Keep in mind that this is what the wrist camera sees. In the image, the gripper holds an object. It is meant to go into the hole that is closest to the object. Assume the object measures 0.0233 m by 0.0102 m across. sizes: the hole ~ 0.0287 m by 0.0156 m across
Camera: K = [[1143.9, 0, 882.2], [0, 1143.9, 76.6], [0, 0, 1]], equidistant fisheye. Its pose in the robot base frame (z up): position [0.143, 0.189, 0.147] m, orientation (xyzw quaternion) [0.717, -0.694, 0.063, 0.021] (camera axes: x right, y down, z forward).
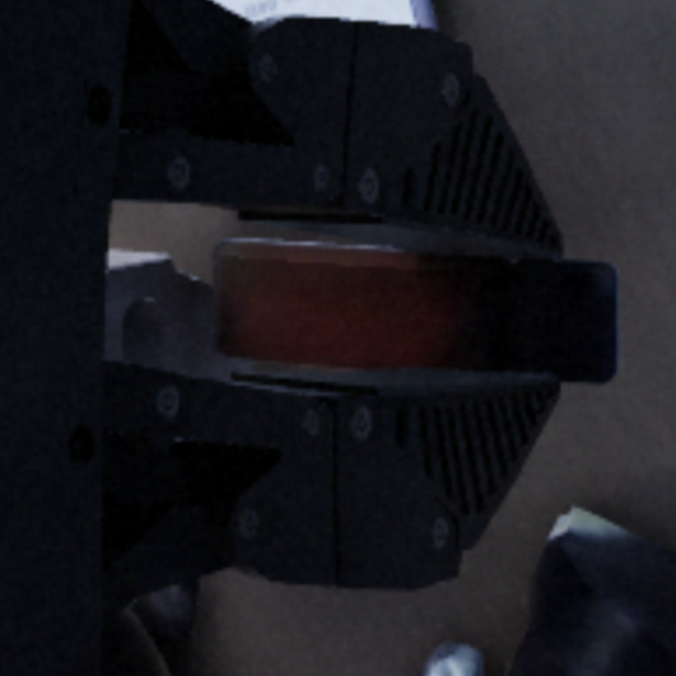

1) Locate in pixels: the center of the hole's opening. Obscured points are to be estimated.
[144, 377]
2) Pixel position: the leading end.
[219, 296]
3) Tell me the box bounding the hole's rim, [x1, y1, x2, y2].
[122, 297, 167, 456]
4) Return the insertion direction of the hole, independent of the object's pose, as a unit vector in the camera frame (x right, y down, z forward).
[-0.99, -0.04, -0.12]
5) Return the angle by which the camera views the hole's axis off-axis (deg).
61 degrees
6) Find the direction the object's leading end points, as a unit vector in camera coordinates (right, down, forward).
[-1.00, -0.02, -0.07]
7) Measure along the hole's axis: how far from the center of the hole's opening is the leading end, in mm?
6 mm
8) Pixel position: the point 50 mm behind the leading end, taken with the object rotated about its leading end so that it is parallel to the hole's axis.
[456, 316]
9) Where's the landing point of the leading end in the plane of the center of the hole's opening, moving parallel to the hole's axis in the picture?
[192, 294]
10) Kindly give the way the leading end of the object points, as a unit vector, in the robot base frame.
[-0.01, 1.00, -0.05]
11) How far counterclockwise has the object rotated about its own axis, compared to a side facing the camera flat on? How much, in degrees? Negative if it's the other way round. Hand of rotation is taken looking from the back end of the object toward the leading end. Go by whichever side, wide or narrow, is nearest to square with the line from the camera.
8
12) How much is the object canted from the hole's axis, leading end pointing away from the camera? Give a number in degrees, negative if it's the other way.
3
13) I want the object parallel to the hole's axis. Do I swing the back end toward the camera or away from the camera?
away
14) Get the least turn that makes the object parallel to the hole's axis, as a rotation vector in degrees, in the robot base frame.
[3, 0, -1]
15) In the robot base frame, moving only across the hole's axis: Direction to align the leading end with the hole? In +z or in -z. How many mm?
+z, 21 mm
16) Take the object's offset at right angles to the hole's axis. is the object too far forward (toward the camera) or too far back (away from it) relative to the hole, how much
too far back, 18 mm
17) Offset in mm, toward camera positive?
-18 mm
